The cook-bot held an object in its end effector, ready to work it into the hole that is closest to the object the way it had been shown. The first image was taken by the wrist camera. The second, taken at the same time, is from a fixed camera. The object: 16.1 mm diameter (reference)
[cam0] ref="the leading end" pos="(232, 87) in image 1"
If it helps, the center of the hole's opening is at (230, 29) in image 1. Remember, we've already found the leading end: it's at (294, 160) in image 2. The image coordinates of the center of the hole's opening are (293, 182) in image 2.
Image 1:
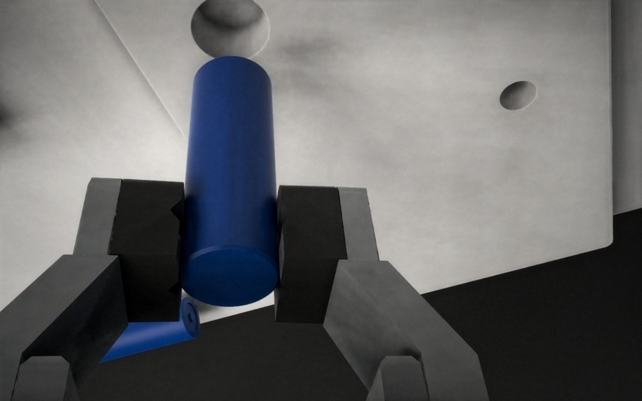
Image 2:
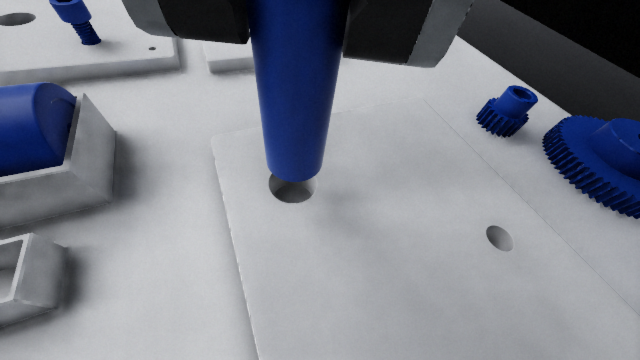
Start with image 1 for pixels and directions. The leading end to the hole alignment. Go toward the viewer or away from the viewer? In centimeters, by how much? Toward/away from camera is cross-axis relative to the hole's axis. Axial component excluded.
toward, 0.3 cm
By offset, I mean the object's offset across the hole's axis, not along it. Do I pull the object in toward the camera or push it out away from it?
Pull it in toward the camera, 3 mm.
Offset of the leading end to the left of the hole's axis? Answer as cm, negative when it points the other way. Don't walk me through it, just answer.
0.0
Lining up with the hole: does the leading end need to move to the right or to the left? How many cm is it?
0.0 cm
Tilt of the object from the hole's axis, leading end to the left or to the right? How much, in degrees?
0 degrees
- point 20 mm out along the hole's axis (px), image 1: (230, 85)
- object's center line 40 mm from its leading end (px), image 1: (230, 235)
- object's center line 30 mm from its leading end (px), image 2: (297, 57)
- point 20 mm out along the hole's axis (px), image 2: (294, 142)
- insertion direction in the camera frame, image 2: [-0.11, 0.58, 0.81]
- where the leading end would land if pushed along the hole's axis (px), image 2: (293, 190)
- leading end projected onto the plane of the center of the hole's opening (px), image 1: (232, 42)
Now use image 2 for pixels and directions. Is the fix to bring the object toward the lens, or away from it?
Away from the lens, 3 mm.
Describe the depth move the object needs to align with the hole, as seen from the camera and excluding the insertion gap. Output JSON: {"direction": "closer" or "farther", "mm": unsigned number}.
{"direction": "farther", "mm": 3}
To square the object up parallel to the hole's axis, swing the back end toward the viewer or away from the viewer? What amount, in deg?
0 degrees
